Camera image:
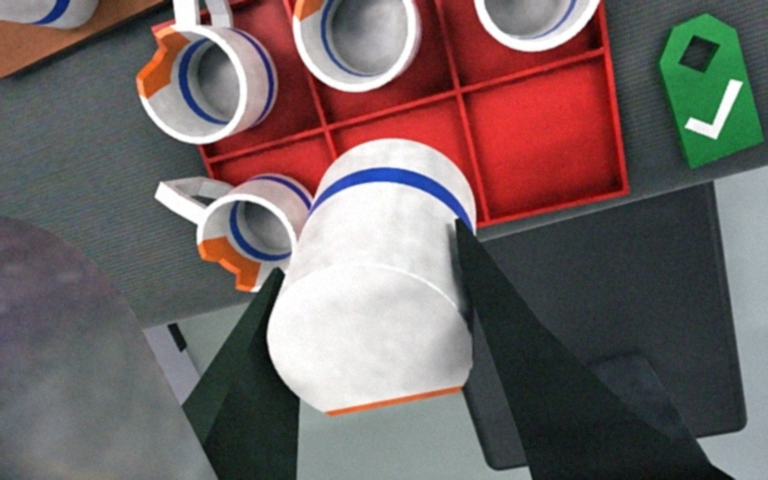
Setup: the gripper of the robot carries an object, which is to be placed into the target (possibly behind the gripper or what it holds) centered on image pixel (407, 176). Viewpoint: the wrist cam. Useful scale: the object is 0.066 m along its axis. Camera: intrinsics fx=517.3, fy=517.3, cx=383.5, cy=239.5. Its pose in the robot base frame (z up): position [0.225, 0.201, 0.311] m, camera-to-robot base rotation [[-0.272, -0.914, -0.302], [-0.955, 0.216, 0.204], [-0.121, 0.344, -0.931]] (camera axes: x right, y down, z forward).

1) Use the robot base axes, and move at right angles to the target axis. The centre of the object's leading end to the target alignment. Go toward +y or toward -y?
+y

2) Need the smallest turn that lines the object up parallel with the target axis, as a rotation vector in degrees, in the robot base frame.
[1, 8, 0]

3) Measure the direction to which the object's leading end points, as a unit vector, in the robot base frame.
[0.15, -0.02, -0.99]

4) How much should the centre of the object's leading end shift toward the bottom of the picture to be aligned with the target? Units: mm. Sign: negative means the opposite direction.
+19.1

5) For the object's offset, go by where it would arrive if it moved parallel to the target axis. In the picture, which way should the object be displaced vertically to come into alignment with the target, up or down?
Down

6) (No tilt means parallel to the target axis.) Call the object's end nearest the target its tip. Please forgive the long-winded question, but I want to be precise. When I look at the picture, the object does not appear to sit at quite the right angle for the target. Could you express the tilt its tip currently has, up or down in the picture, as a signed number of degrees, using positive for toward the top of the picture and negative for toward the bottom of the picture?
+8°

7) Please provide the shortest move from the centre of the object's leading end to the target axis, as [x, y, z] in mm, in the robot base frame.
[-16.7, 11.1, 0.0]

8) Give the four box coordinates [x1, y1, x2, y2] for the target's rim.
[328, 94, 485, 248]

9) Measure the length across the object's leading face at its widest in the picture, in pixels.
161 px

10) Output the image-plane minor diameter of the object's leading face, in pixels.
144 px

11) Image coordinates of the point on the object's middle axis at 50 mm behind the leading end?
(377, 308)

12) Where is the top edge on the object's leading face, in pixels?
(393, 138)

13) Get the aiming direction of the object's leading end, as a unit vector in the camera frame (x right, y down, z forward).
[0.10, -0.48, 0.87]

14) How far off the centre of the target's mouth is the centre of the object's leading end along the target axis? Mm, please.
Unclear when looking along the axis: roughly 124 to 155 mm. A side view would help.

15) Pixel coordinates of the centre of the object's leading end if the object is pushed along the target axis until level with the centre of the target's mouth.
(419, 143)
